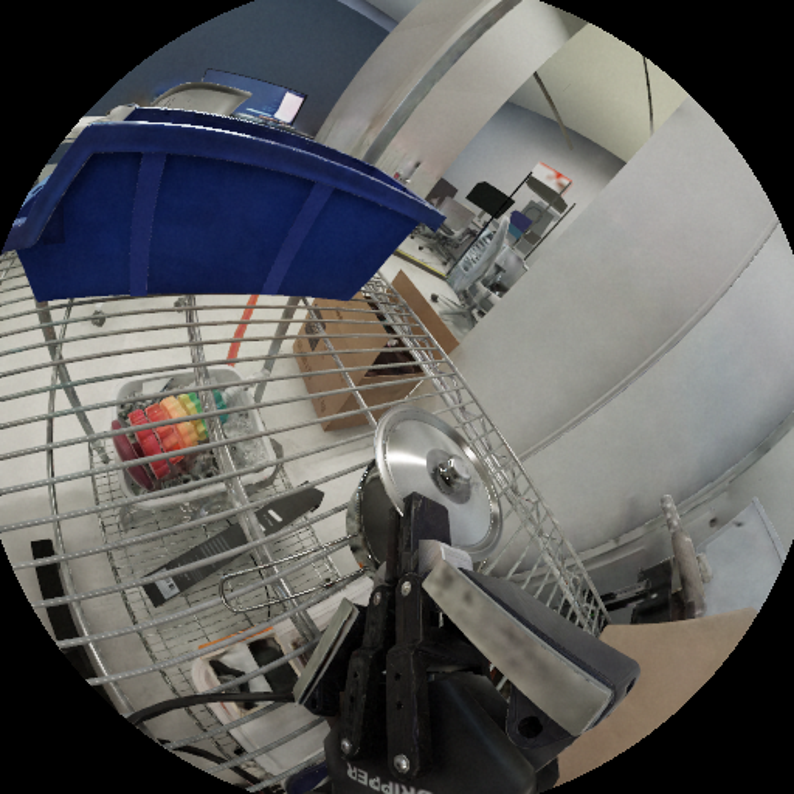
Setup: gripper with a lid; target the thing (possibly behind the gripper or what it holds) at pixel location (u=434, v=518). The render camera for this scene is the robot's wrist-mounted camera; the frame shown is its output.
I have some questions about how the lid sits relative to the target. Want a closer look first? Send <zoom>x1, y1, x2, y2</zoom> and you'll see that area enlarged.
<zoom>220, 260, 620, 660</zoom>
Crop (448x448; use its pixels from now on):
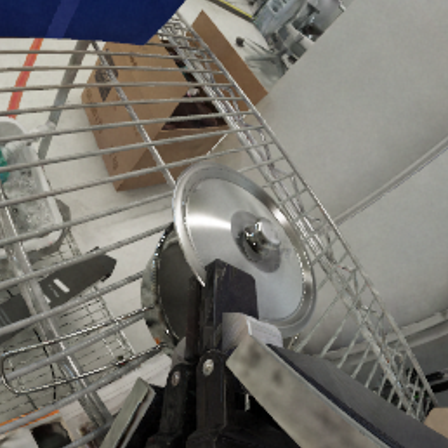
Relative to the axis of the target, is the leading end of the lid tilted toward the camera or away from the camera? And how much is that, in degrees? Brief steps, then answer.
Leading end at [250, 245]
10 mm back along its center line: [265, 234]
If it were straight, that would be at [264, 236]
The difference has a component of 2.2 px away from the camera
At about 1.31 px/mm, that's 2.2 / 1.31 = 1.7 mm
Its tail end leans asin(1.7 / 10) = 10° that way, so its leading end points toward the camera
Answer: Toward, 10°
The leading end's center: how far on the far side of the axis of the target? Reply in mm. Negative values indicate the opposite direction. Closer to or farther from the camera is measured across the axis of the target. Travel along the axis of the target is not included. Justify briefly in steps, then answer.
Leading end at [250, 245], target at [239, 288]
Gap along the axis ≈ 19.7 mm
Pushed straight on, it lands at [226, 259]
Its miss has a component of 2.3 px away from the camera
Scale that way ≈ 1.37 px/mm
Offset = 2.3 / 1.37 = 1.7 mm
Answer: +1.7
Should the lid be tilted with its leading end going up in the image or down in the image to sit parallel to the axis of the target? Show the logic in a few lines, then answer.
Leading end at [250, 245]
10 mm back along its center line: [265, 234]
If it were straight, that would be at [264, 236]
The difference has a component of 1.1 px up in the image
At about 2.07 px/mm, that's 1.1 / 2.07 = 0.5 mm
Its tail end leans asin(0.5 / 10) = 3° that way, so its leading end points down in the image
Answer: Up
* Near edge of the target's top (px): [165, 328]
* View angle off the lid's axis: 59°
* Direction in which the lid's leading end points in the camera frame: [-0.62, 0.63, 0.47]
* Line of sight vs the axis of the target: 44°
